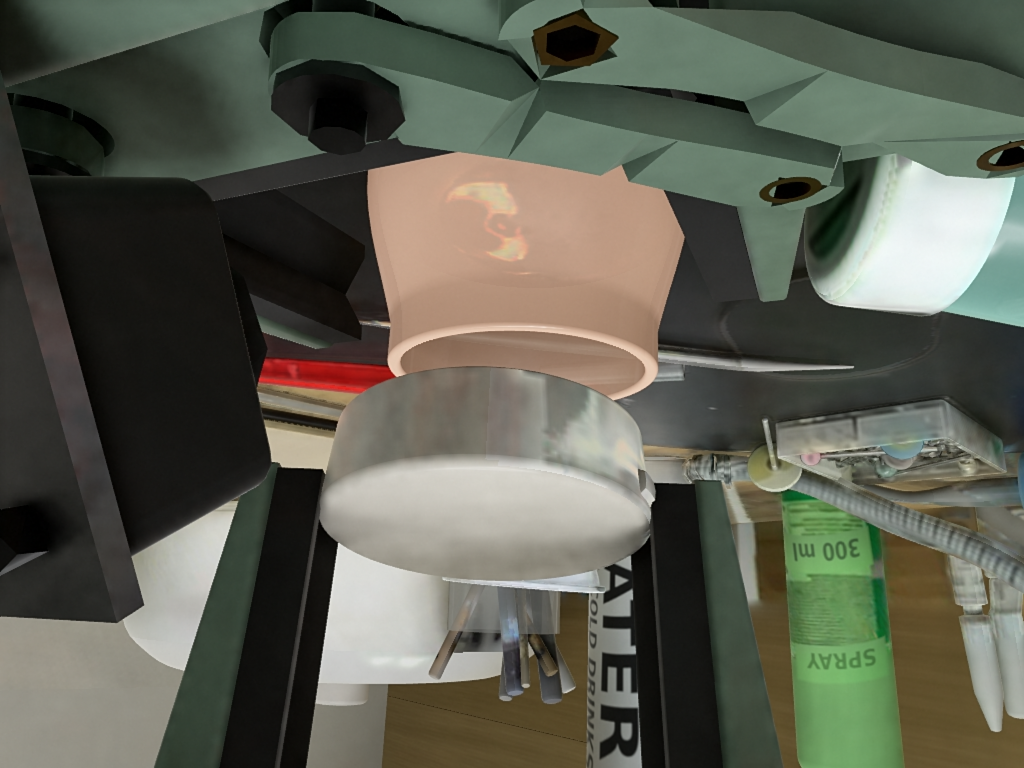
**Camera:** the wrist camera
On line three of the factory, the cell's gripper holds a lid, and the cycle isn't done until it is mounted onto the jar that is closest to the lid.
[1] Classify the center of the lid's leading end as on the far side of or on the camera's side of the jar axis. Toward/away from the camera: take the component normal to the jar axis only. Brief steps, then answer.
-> Leading end at (489, 444), jar at (522, 374)
Gap along the axis ≈ 12.2 mm
Pushed straight on, it lands at (492, 382)
Its miss has a component of 8.6 px away from the camera
Scale that way ≈ 1.55 px/mm
Offset = 8.6 / 1.55 = 5.5 mm
Answer: far side
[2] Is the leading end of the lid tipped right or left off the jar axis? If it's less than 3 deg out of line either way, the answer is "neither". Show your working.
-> Leading end at (489, 444)
10 mm back along its center line: (487, 494)
If it were straight, that would be at (487, 497)
The difference has a component of 0.0 px left
At about 5.48 px/mm, that's 0.0 / 5.48 = 0.0 mm
Its back end leans asin(0.0 / 10) = 0° that way
Answer: neither
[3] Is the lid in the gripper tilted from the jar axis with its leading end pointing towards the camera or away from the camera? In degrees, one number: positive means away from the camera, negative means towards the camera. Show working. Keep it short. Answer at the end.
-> If it were straight, the lid would be seen about 78° from end-on
It's seen about 64° from end-on
Its back end leans 78 - 64 = 14° towards the camera, so its leading end points away from the camera
Answer: 14
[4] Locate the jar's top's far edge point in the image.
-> (518, 409)
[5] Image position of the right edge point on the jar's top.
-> (657, 380)
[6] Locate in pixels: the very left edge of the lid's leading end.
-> (339, 438)
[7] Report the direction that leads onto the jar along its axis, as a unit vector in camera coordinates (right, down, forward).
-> [0.04, -0.96, 0.29]
